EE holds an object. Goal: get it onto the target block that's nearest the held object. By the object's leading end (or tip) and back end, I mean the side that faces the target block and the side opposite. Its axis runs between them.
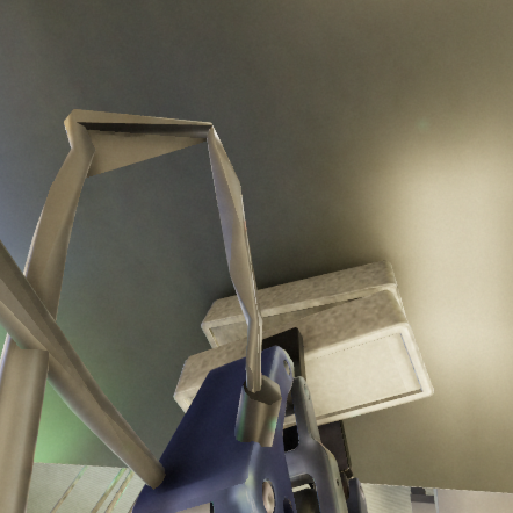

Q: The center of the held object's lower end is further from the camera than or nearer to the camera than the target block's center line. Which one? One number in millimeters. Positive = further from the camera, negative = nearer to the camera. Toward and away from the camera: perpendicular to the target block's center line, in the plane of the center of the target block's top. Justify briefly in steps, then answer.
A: Leading end at (297, 354), target block at (301, 338)
Gap along the axis ≈ 11.2 mm
Pushed straight on, it lands at (301, 341)
Its miss has a component of 3.6 px further from the camera
Scale that way ≈ 1.3 px/mm
Offset = 3.6 / 1.3 = 2.8 mm
So: 2.8
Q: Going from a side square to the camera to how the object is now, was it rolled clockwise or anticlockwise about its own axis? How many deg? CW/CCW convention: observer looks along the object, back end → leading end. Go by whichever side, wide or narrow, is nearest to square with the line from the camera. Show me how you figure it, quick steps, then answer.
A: Across its leading end, its midline runs from (206, 382) to (401, 321)
Square to the camera, that would run from (193, 347) to (404, 360)
So it's rolled about 26° anticlockwise
So: anticlockwise, 26°
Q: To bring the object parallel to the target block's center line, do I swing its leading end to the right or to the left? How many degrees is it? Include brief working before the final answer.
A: Leading end at (297, 354)
10 mm back along its center line: (297, 366)
If it were straight, that would be at (294, 365)
The difference has a component of 2.7 px to the right
At about 1.8 px/mm, that's 2.7 / 1.8 = 1.5 mm
Its back end leans asin(1.5 / 10) = 9° that way, so its leading end points to the left
So: right, 9°
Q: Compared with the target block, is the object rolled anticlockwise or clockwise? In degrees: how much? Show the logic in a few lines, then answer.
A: Across its leading end, its midline runs from (206, 382) to (401, 321)
Matched to the target block, that would run from (203, 377) to (403, 327)
So it's rolled about 4° anticlockwise
So: anticlockwise, 4°
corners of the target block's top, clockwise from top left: (198, 323), (396, 281), (416, 354), (227, 381)
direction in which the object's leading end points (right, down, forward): [0.05, -0.41, 0.91]
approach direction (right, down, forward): [0.20, -0.39, 0.90]
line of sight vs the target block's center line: 39°
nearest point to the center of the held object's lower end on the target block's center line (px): (297, 350)
